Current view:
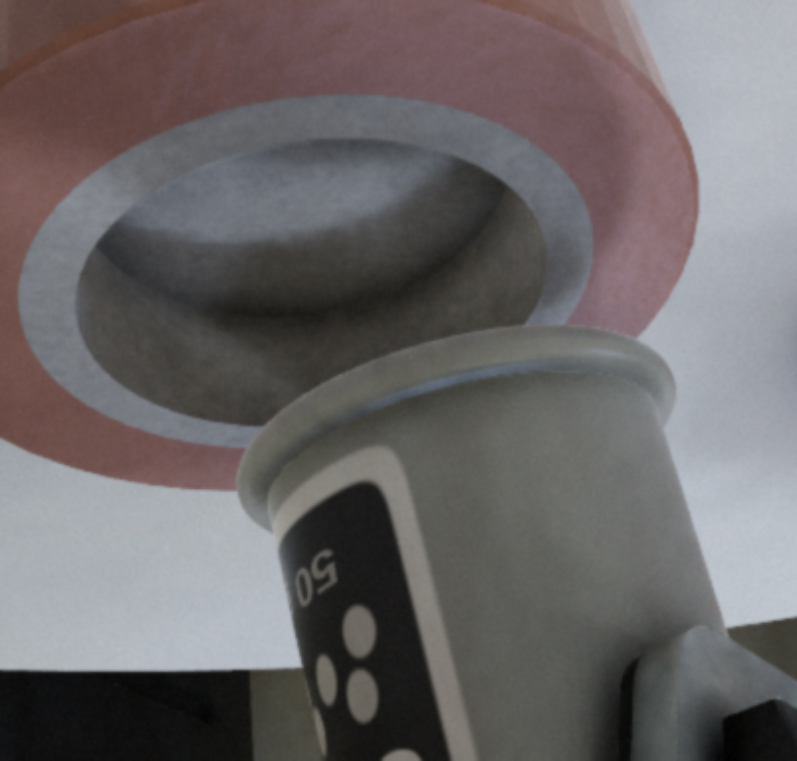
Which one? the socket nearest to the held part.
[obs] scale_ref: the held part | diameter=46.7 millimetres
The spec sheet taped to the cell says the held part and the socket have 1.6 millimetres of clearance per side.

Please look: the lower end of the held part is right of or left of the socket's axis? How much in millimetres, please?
Right, 11.4 mm
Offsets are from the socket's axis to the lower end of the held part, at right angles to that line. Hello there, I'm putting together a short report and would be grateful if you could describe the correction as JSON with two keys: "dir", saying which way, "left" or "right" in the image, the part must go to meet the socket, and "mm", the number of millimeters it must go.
{"dir": "left", "mm": 11.4}
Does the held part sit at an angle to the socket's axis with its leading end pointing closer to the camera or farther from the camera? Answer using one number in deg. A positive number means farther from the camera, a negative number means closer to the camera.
-6.1
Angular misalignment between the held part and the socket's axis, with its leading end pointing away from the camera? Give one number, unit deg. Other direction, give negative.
-6.1
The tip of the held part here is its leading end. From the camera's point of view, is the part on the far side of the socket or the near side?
The far side
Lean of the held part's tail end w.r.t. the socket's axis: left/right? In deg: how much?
Right, 2.1 deg
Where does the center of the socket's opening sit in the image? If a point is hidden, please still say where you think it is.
[322, 305]
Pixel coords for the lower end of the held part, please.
[456, 429]
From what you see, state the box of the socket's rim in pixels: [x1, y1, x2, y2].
[75, 139, 545, 427]
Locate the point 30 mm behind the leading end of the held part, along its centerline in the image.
[531, 710]
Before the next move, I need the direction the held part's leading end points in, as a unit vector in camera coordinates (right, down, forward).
[-0.26, -0.87, 0.41]
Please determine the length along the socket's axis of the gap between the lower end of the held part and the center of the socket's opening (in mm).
15.2 mm
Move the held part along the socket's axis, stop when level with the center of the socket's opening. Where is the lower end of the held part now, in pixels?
[430, 315]
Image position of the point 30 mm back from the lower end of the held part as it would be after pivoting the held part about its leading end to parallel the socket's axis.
[520, 705]
